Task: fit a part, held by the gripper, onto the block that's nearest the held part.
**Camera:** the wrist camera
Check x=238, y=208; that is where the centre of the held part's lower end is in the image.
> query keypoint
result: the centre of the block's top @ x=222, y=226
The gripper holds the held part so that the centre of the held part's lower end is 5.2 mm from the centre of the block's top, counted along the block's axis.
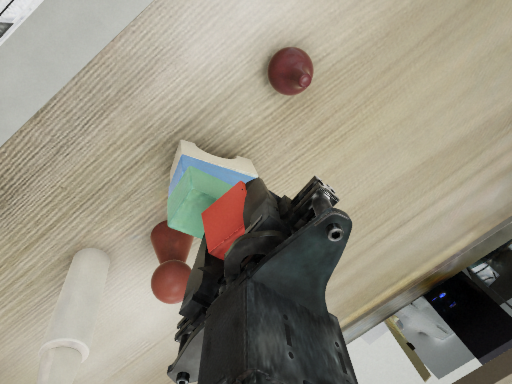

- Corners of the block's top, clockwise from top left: x=192, y=187, x=274, y=224, x=248, y=258, x=166, y=227
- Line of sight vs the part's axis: 42°
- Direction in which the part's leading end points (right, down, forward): [-0.25, -0.59, 0.76]
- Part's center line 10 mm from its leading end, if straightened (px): x=241, y=219
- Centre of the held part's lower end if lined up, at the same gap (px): x=224, y=231
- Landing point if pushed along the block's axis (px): x=236, y=203
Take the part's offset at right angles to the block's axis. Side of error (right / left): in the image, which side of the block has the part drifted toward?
Right
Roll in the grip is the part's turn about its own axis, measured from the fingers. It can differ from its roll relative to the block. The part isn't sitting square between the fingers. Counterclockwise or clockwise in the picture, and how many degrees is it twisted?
Clockwise, 9°
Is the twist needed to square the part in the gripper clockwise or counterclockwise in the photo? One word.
counterclockwise
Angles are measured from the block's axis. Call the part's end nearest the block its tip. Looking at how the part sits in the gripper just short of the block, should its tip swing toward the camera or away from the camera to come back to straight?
Its tip should swing 7° away from the camera.
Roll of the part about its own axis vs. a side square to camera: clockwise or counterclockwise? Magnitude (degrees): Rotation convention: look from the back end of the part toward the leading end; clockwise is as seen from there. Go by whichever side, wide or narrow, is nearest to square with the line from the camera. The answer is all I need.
Counterclockwise, 30°
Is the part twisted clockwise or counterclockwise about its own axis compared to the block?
Clockwise
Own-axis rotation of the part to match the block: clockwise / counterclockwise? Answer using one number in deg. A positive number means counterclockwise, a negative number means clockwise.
11
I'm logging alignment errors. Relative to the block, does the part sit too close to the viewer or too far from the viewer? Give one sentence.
It sits too close to the viewer.
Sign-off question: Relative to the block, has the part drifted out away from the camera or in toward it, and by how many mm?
In toward the camera, 12.5 mm
